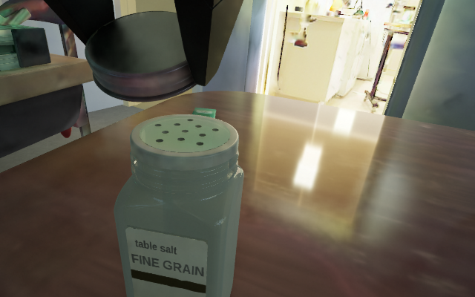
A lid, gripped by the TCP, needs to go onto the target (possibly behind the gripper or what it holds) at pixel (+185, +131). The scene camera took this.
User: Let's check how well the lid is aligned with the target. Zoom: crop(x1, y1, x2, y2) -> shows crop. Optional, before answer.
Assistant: crop(40, 0, 320, 280)
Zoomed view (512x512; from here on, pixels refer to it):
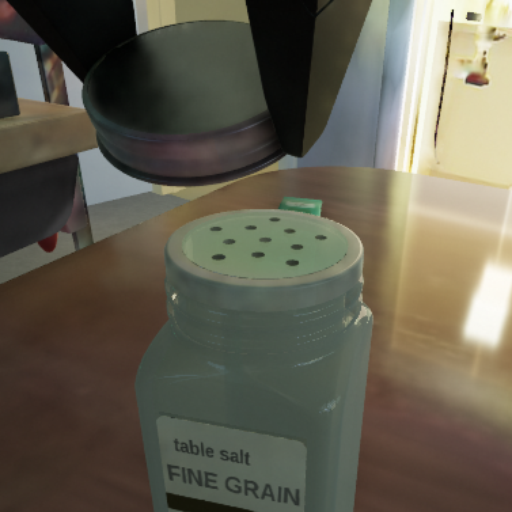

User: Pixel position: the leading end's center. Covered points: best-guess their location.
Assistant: (208, 116)

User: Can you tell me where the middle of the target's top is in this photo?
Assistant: (266, 240)

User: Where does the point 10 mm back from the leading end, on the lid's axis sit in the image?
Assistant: (196, 73)

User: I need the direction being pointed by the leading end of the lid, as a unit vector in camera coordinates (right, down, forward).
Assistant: [0.00, 0.61, 0.79]

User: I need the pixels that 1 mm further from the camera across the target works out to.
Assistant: 2.0

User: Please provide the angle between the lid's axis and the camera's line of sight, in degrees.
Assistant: 56

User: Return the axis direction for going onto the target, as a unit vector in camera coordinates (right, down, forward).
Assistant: [-0.08, 0.89, 0.44]

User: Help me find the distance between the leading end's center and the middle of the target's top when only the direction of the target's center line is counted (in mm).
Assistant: 20.1

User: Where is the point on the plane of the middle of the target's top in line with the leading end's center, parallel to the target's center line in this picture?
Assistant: (212, 206)

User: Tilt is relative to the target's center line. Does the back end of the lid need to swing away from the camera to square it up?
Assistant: Yes

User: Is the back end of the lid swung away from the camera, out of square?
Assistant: No

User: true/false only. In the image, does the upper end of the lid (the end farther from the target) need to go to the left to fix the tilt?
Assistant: false

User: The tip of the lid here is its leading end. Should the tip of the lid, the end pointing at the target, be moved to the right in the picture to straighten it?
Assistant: No

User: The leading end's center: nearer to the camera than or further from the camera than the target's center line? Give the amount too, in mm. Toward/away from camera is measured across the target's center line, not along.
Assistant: 19.9 mm further

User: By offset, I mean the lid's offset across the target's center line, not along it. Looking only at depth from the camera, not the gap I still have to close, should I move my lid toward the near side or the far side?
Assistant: Toward the near side.

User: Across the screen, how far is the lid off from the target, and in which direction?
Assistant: 10.9 mm to the left

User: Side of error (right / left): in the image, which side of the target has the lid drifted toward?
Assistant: Left

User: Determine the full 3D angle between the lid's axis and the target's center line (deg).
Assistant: 26
